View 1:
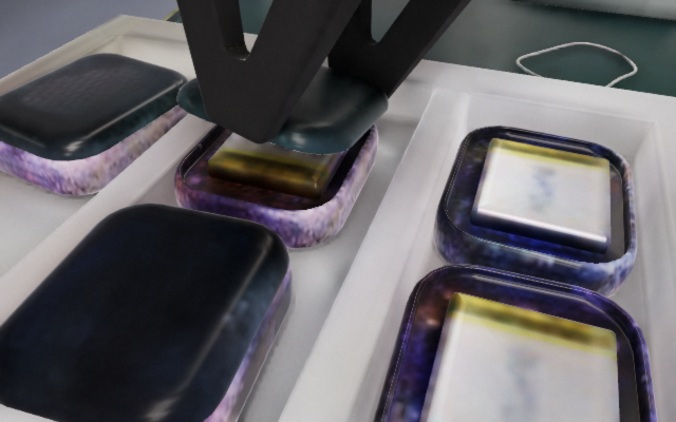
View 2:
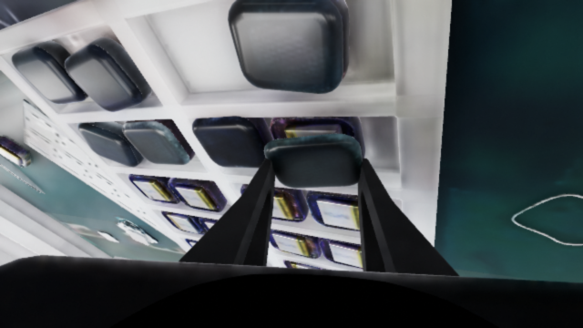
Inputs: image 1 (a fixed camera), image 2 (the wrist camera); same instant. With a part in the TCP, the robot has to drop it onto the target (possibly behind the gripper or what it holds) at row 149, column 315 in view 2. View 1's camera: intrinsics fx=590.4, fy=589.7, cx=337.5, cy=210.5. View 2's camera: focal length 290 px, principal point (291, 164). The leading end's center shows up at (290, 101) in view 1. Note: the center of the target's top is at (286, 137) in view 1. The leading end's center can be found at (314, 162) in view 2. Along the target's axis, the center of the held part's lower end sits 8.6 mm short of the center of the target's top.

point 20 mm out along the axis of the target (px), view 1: (282, 56)
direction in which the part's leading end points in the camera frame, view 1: [-0.20, 0.84, 0.50]
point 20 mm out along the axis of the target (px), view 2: (303, 178)
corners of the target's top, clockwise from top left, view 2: (282, 129), (338, 129), (347, 169), (297, 166)
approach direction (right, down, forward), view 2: [0.34, -0.71, 0.62]
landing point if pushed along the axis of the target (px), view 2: (319, 151)
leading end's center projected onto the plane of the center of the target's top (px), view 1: (291, 134)
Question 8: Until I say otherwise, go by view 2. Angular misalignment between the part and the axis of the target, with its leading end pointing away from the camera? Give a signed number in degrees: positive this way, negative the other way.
-1.0
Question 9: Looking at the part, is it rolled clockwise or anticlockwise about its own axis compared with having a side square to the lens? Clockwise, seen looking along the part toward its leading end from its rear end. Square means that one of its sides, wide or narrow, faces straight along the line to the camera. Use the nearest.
anticlockwise
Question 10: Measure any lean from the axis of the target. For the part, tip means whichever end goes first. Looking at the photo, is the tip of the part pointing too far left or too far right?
It's pointing too far left.
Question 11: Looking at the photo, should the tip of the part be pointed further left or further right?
It should be pointed further right.
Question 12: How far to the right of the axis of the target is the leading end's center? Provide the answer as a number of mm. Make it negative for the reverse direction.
2.1
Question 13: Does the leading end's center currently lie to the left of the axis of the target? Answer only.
no
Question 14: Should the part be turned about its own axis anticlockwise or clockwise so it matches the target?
anticlockwise
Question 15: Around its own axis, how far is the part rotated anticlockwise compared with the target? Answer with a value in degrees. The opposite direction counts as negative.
-3.0
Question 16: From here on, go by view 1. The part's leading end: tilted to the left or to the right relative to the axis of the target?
left
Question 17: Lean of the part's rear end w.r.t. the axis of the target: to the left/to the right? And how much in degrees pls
right, 10.8 degrees
